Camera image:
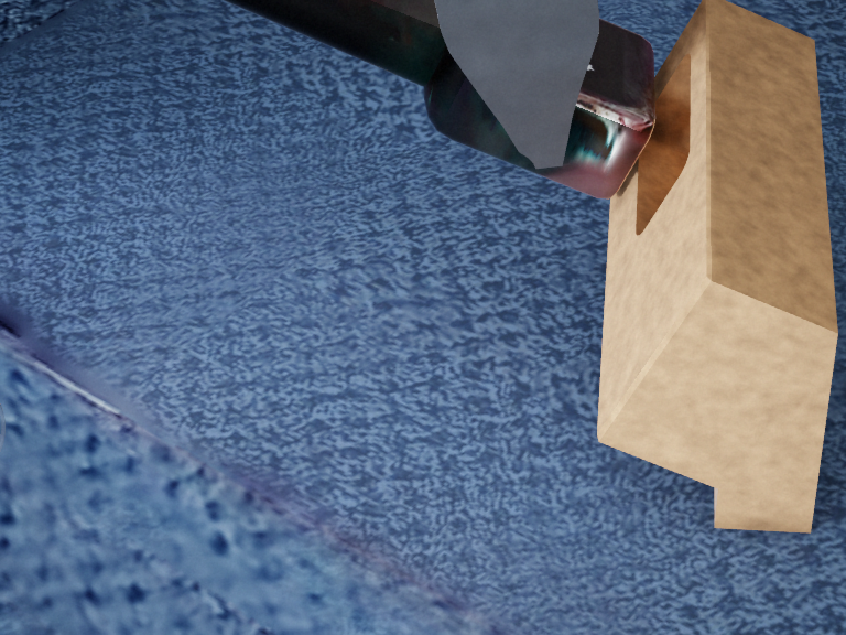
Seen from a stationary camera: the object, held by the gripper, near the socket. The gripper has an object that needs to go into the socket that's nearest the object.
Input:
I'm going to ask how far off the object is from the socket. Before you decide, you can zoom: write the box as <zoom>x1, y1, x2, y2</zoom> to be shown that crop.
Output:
<zoom>280, 0, 770, 490</zoom>
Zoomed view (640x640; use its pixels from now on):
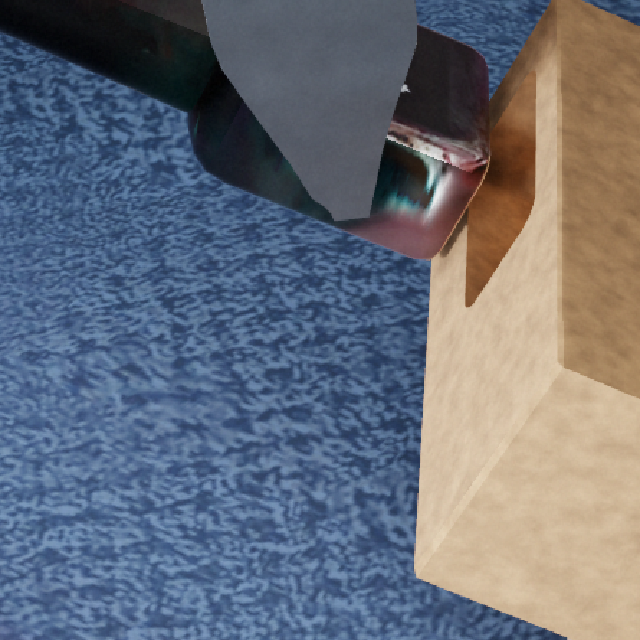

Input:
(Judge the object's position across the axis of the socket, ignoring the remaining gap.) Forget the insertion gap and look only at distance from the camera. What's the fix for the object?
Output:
Move it toward the camera.

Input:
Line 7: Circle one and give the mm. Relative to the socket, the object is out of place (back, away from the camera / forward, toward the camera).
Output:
Back, away from the camera, 21 mm

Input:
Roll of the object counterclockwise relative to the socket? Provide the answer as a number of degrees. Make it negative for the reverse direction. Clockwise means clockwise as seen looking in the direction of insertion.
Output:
2

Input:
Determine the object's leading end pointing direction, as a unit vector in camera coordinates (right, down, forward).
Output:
[0.92, 0.35, 0.19]

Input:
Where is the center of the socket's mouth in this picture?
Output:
(501, 186)

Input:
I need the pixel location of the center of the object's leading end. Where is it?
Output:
(461, 158)

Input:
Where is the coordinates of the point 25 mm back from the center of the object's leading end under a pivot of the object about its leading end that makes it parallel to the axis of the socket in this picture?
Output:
(300, 89)

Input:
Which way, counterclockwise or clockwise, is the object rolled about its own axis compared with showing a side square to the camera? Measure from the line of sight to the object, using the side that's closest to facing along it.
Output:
Clockwise

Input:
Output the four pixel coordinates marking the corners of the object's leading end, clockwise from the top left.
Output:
(489, 47), (493, 172), (432, 273), (432, 144)

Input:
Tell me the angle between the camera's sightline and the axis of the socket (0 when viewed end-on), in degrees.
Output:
75

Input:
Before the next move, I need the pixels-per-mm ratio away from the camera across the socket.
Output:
1.9

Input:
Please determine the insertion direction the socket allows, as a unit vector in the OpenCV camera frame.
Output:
[0.91, 0.37, 0.18]

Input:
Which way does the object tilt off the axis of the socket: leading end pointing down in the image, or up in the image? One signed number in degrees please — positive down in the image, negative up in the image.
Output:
-1

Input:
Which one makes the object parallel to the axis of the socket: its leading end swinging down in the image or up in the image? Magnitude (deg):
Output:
1 degree down

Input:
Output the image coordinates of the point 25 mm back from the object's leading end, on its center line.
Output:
(299, 91)

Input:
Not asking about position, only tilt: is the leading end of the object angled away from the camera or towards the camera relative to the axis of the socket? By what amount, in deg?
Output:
1 degree away

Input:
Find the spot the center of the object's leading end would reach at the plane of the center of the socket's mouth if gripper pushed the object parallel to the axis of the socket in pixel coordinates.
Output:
(469, 161)

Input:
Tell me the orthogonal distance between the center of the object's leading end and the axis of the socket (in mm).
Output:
22
